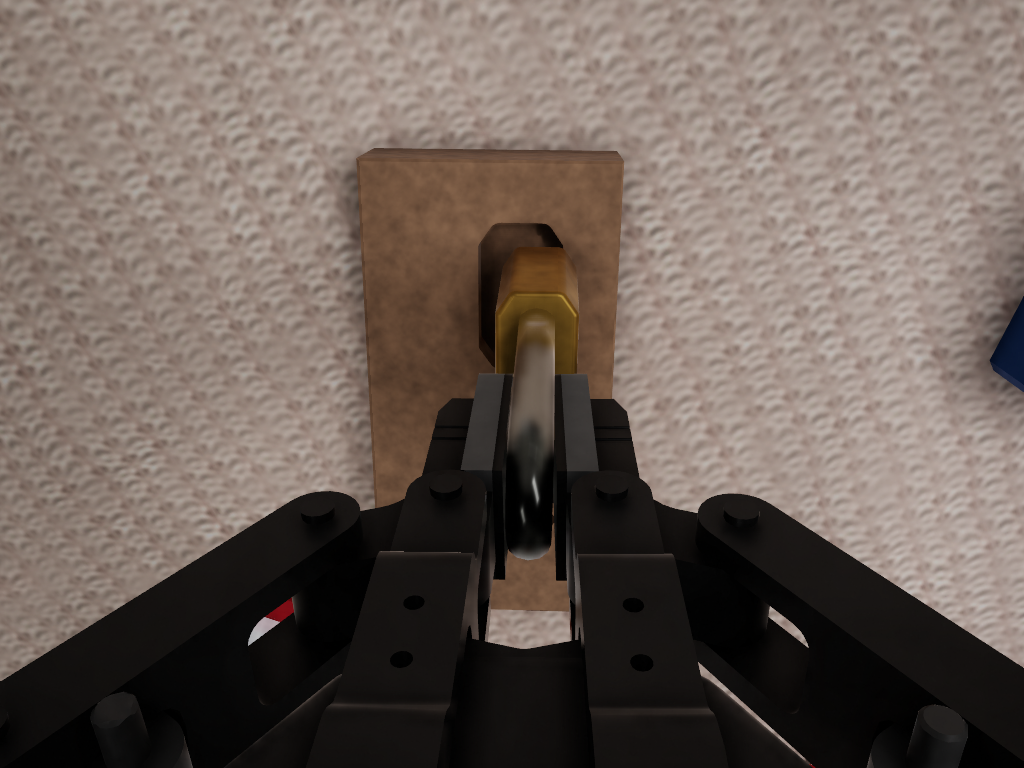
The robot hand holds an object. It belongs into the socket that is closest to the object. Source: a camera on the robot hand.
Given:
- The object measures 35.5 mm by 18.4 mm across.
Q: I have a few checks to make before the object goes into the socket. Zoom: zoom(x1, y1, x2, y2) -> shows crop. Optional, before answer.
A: zoom(320, 150, 770, 600)
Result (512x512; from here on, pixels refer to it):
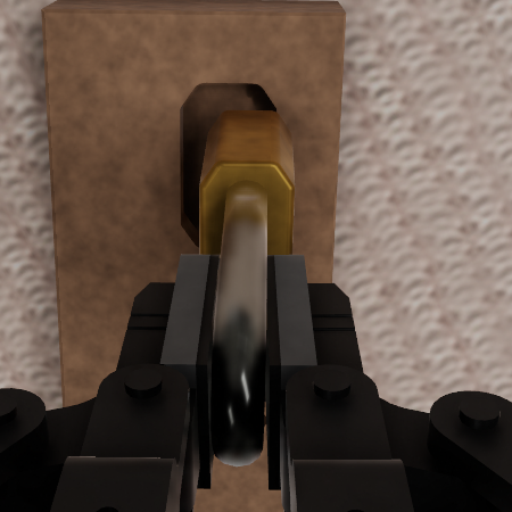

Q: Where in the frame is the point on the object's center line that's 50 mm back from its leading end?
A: (243, 292)

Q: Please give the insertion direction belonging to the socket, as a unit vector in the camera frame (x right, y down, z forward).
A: [0.04, -0.35, 0.93]

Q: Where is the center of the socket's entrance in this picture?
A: (227, 168)

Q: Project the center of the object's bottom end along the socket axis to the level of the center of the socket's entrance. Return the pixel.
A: (249, 181)

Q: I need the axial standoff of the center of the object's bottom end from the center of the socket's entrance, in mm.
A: 3 mm

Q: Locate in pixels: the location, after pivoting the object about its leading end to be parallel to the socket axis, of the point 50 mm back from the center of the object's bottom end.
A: (246, 263)

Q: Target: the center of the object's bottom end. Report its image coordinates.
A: (248, 185)

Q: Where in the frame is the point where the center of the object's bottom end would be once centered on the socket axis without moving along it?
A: (227, 171)

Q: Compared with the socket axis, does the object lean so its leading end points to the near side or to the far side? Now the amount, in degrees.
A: near side, 6°

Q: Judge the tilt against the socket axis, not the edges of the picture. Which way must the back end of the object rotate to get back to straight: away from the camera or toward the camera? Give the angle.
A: Toward the camera, 6°

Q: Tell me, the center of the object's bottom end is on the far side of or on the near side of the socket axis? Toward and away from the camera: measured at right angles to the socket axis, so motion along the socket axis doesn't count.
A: far side

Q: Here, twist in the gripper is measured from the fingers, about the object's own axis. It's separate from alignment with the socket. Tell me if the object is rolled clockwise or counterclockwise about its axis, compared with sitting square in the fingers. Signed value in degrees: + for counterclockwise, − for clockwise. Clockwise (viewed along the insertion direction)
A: -1

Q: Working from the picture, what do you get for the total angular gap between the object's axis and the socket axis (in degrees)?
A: 6°
